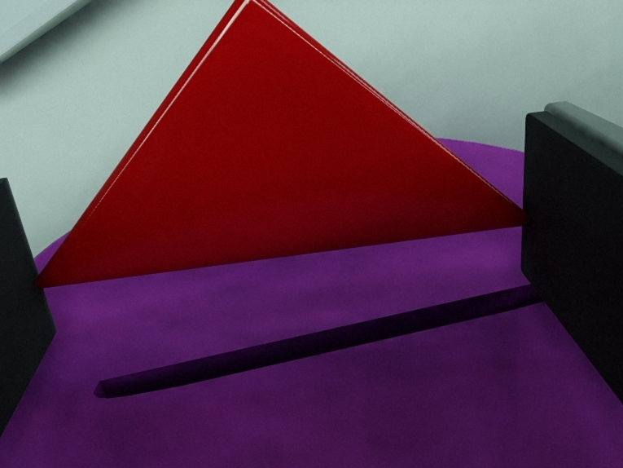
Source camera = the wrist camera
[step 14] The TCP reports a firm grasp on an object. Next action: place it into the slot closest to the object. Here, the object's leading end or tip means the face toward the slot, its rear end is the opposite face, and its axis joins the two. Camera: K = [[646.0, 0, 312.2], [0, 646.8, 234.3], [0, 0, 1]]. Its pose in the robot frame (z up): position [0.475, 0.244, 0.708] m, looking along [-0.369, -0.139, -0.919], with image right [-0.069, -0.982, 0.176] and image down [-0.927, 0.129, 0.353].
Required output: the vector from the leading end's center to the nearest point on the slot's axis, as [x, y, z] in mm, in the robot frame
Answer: [-1.2, -7.3, 7.1]
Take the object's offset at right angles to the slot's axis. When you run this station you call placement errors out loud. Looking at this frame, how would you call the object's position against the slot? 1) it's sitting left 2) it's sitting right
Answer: 1
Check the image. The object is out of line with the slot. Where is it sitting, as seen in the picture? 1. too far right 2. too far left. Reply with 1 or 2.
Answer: 2
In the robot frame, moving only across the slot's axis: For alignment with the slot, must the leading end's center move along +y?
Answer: No
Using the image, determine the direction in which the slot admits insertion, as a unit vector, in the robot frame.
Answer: [-0.97, -0.08, -0.24]
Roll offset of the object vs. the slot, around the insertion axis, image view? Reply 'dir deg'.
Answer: cw 7
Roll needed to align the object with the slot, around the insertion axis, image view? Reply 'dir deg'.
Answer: ccw 7
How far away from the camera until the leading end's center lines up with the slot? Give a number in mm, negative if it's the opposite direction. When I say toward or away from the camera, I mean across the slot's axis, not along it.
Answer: -6.3
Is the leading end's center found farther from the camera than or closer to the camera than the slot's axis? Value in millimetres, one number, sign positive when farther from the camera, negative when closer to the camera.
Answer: 6.3
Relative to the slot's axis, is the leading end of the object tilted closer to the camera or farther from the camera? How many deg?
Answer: 9° closer
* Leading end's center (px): [285, 255]
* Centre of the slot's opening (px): [344, 336]
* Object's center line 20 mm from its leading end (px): [269, 140]
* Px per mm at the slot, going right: 5.9
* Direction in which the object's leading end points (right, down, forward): [0.10, 0.88, 0.47]
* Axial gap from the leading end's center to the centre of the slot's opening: 14.0 mm
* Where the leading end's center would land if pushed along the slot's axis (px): [295, 317]
